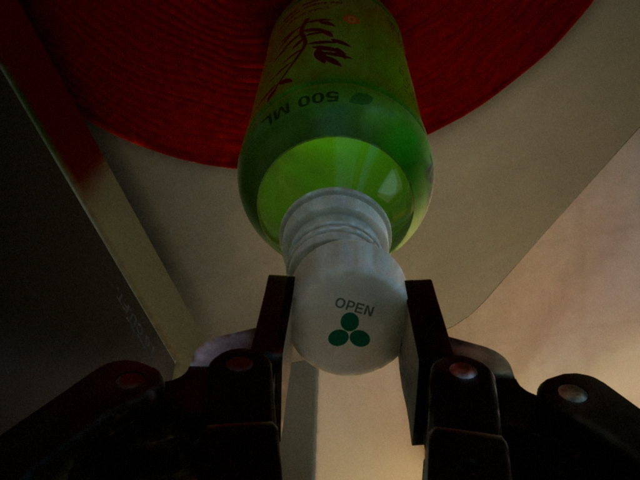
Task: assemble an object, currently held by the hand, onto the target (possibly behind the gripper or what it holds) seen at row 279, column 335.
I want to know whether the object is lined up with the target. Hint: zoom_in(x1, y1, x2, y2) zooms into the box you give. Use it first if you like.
zoom_in(220, 200, 440, 420)
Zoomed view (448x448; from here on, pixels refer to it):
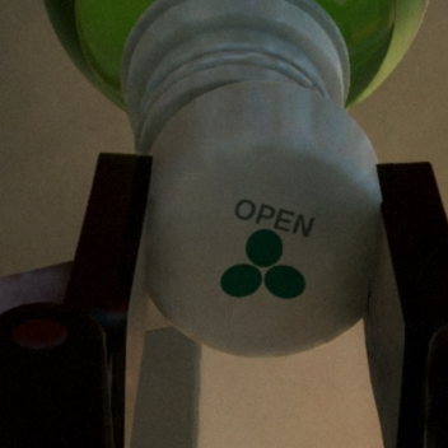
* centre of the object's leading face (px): (261, 186)
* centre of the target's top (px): (234, 161)
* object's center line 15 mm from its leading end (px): (263, 244)
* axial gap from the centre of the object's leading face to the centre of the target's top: 5 mm
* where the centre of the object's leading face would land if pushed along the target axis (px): (261, 161)
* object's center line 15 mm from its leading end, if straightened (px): (263, 263)
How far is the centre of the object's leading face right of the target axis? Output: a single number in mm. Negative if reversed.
3
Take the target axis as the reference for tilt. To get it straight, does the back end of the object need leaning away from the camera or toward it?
Away from the camera
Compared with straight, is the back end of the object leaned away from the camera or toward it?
Toward the camera
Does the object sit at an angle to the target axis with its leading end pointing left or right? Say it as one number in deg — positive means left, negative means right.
0
